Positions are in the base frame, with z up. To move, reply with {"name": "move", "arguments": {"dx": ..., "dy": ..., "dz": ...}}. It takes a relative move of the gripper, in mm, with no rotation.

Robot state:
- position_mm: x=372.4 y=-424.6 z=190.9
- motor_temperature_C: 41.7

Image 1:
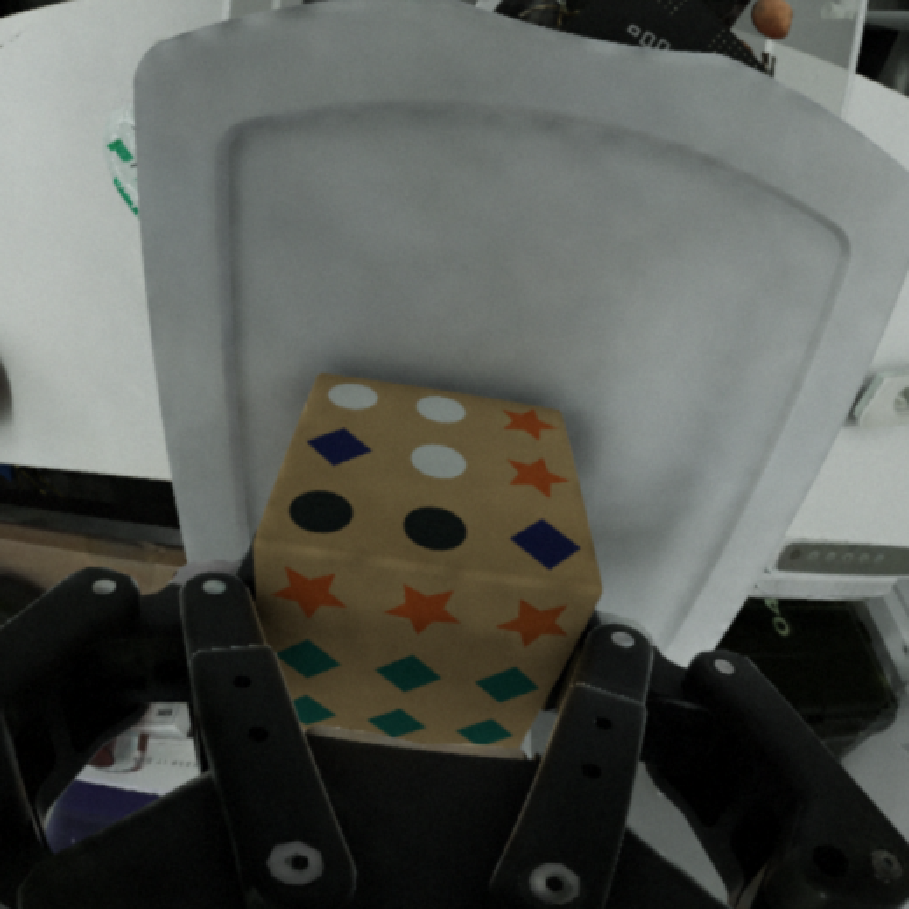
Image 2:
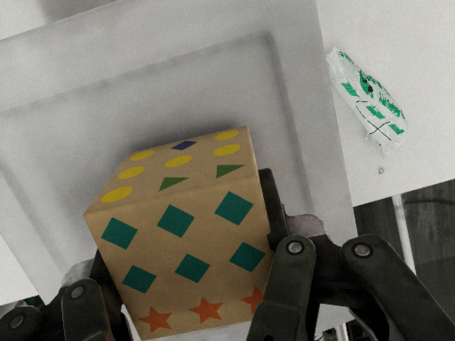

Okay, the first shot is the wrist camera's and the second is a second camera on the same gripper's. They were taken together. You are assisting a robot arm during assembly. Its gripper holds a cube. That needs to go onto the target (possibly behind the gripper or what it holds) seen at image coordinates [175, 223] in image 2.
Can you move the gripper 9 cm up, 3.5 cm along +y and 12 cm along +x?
{"name": "move", "arguments": {"dx": 120.0, "dy": 35.0, "dz": 90.0}}
